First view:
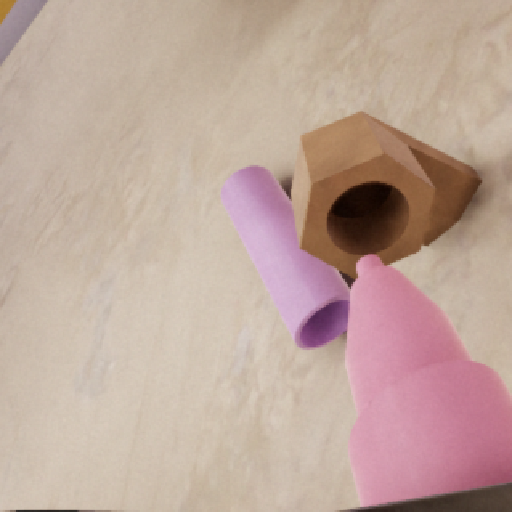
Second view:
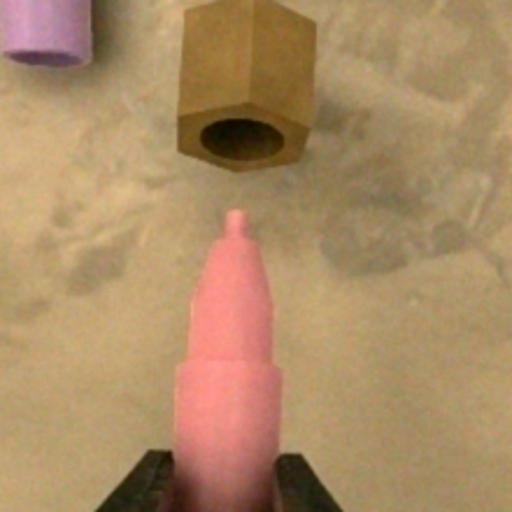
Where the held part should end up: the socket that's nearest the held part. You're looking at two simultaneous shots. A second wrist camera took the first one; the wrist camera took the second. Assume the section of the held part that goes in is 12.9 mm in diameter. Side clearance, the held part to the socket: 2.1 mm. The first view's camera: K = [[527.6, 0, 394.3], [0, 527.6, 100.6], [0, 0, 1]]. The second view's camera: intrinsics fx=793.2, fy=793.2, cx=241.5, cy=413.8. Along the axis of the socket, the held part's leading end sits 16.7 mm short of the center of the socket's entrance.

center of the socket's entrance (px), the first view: (369, 219)
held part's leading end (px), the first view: (367, 261)
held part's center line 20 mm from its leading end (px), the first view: (403, 353)
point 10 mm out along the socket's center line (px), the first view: (380, 249)
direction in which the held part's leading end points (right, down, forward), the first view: [-0.29, -0.36, 0.89]
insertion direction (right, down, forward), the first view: [-0.26, -0.35, 0.90]
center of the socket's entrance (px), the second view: (242, 140)
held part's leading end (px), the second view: (237, 209)
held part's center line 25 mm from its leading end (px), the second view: (231, 338)
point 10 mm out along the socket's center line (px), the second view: (239, 187)
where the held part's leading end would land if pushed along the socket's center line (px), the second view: (242, 128)
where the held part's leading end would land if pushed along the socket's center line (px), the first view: (349, 209)
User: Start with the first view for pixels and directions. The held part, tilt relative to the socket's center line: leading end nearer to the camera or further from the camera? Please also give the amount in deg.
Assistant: 2° nearer
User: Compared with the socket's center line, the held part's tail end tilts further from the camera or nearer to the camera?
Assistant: further
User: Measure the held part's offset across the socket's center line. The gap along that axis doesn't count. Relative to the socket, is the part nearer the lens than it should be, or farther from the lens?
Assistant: Nearer
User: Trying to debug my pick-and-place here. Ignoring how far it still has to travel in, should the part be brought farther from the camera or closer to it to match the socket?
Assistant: Farther
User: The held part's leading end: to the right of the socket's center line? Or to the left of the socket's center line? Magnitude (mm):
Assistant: 2.9 mm left
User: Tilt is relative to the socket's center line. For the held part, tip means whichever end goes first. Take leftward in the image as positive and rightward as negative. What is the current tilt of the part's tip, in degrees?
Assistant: 2°
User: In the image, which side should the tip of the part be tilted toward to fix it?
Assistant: Right
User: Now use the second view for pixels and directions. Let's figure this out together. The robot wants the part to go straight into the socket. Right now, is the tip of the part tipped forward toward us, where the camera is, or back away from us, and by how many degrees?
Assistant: Forward toward us, 2 degrees.
